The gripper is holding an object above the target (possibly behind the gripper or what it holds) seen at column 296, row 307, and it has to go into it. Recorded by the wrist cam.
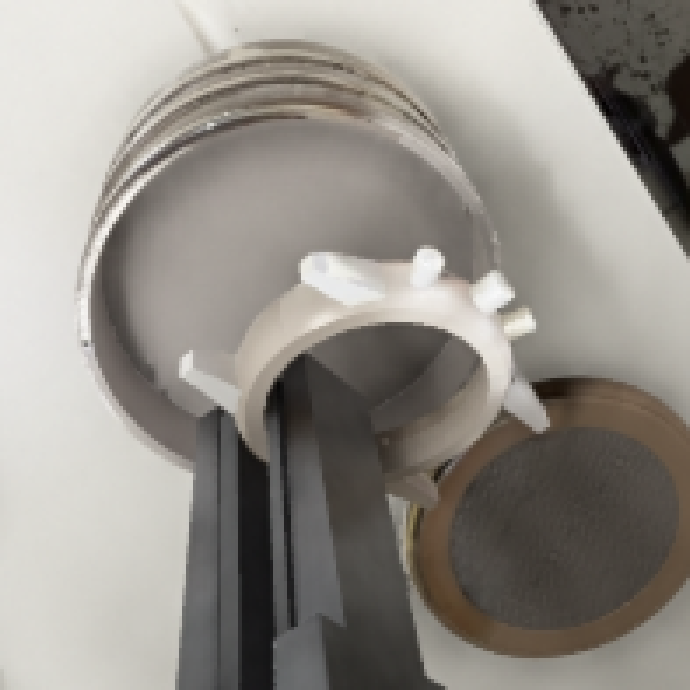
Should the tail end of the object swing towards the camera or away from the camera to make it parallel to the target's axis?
Towards

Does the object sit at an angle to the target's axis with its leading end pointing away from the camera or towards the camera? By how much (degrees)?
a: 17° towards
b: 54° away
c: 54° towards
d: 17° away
a

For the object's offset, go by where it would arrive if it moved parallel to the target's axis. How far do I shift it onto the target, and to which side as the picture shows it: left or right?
10.2 mm to the left

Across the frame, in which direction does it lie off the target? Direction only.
right

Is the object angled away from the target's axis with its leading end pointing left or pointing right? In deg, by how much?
0°

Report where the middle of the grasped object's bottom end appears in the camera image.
[369, 354]

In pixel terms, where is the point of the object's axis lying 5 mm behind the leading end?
[374, 381]

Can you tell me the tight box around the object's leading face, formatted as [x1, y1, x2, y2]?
[234, 256, 498, 441]

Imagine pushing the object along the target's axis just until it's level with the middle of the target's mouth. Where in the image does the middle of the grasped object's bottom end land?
[359, 301]

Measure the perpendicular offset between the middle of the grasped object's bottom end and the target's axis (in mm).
10.2 mm
